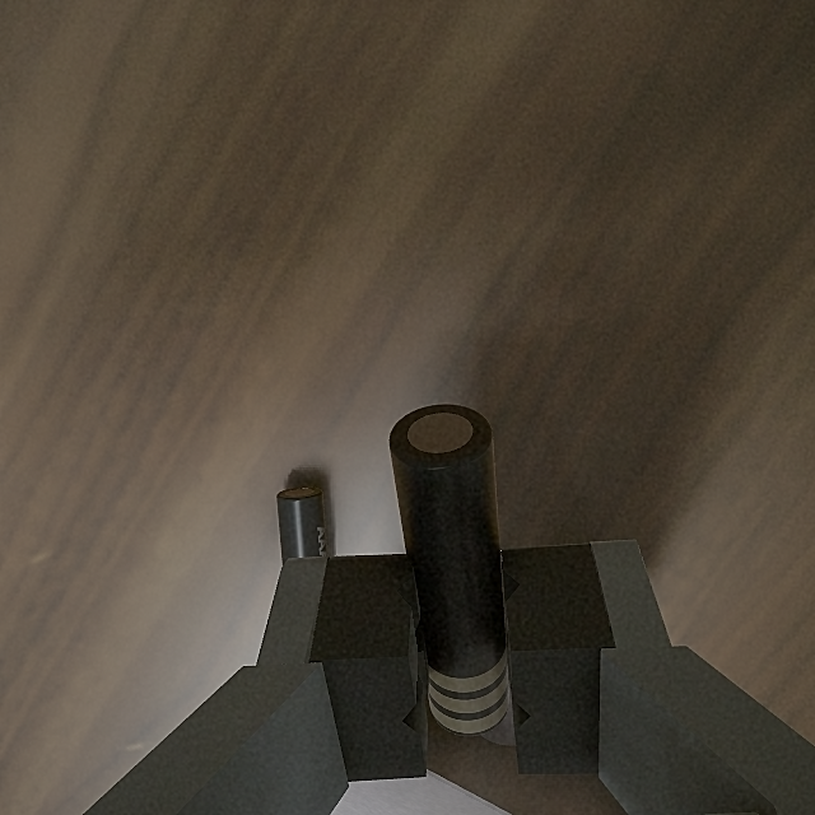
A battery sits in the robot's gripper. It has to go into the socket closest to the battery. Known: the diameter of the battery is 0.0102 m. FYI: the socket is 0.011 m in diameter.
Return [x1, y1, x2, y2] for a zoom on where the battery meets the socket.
[240, 435, 620, 815]
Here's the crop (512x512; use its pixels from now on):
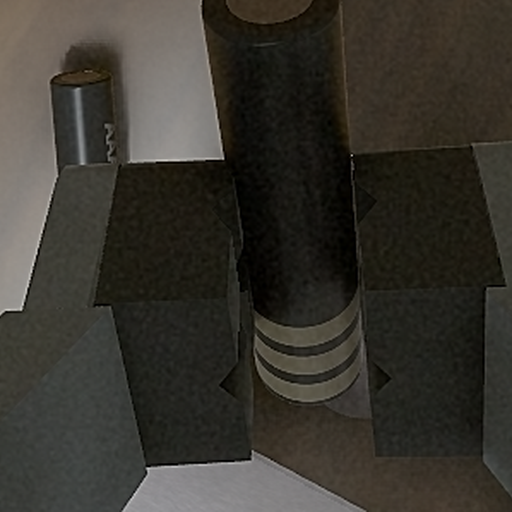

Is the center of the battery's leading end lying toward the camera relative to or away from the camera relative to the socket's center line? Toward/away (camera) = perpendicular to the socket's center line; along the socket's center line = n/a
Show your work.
Leading end at (310, 365), socket at (361, 367)
Gap along the axis ≈ 3.5 mm
Pushed straight in, it lands at (311, 387)
Its miss has a component of 19.1 px toward the camera
Scale that way ≈ 9.06 px/mm
Offset = 19.1 / 9.06 = 2.1 mm
So: toward

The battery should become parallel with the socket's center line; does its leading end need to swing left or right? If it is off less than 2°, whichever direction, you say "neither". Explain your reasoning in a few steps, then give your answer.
Leading end at (310, 365)
30 mm back along its center line: (285, 139)
If it were straight, that would be at (293, 138)
The difference has a component of 7.5 px left
At about 12.5 px/mm, that's 7.5 / 12.5 = 0.6 mm
Its back end leans asin(0.6 / 30) = 1° that way, so its leading end points right
So: neither

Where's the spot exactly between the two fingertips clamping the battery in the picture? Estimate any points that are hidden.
(300, 202)

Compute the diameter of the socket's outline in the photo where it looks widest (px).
112 px

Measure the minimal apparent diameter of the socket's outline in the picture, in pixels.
97 px

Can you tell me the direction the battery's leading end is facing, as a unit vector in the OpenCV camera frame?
[0.11, 0.81, 0.57]

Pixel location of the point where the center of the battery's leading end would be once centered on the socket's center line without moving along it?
(361, 345)
